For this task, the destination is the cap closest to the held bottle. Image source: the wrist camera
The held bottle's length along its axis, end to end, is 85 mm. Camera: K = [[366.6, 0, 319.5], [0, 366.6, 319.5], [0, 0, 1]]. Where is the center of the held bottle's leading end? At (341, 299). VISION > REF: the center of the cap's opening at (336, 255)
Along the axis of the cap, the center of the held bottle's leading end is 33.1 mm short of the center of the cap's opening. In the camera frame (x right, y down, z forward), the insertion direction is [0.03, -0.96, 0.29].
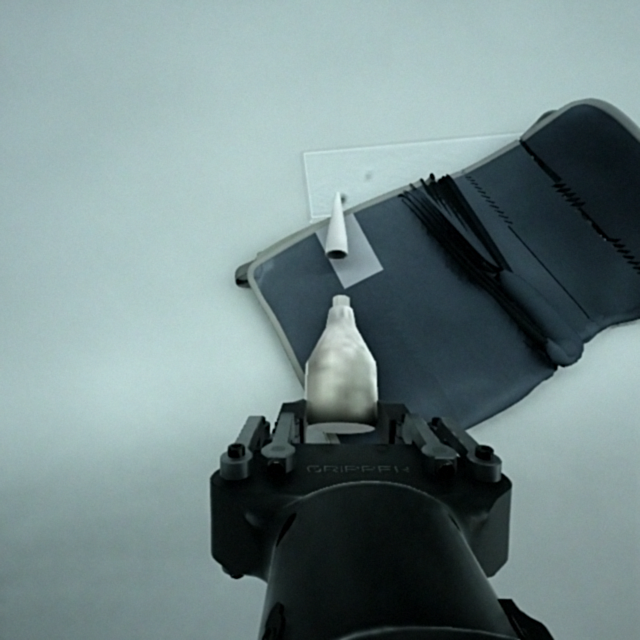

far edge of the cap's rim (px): (336, 259)
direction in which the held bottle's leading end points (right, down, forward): [0.03, -0.90, 0.43]
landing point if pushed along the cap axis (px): (341, 254)
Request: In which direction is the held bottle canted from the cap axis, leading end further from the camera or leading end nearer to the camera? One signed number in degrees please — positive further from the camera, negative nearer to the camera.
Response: 8.3
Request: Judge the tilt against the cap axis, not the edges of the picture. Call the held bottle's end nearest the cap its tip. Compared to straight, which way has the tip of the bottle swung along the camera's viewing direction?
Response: Away from the camera
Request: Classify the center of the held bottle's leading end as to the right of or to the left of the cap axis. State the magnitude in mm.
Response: right, 3.5 mm
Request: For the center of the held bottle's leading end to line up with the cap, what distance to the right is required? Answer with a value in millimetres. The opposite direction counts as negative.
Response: -3.5
